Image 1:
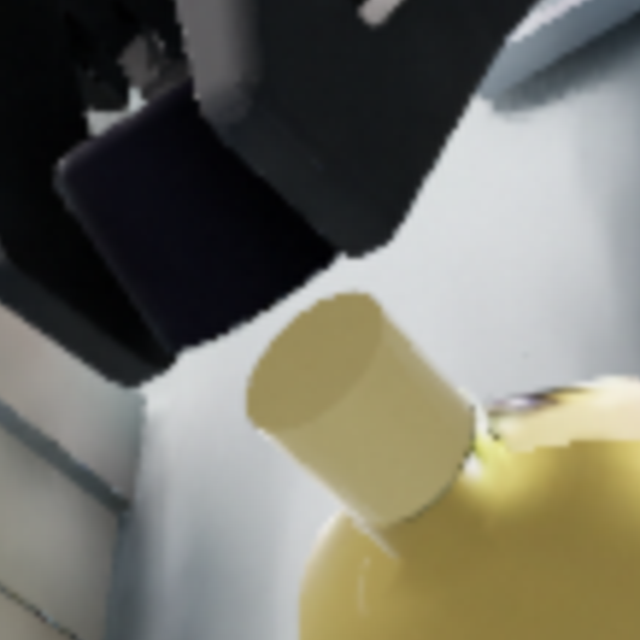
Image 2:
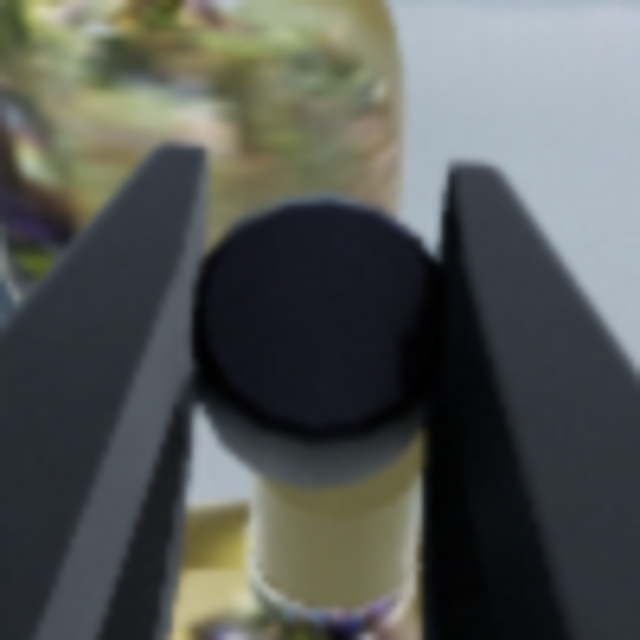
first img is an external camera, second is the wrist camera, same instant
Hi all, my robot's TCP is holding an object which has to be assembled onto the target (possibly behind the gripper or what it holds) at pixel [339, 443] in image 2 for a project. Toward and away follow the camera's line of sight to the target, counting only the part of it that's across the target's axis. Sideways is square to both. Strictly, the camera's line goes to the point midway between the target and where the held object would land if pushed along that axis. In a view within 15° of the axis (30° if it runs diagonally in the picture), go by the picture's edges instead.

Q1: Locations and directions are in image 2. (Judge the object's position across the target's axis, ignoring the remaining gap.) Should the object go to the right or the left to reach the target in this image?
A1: The right
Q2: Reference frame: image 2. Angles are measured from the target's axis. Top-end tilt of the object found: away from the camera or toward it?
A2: The top end is tilted 23.5° toward the camera.
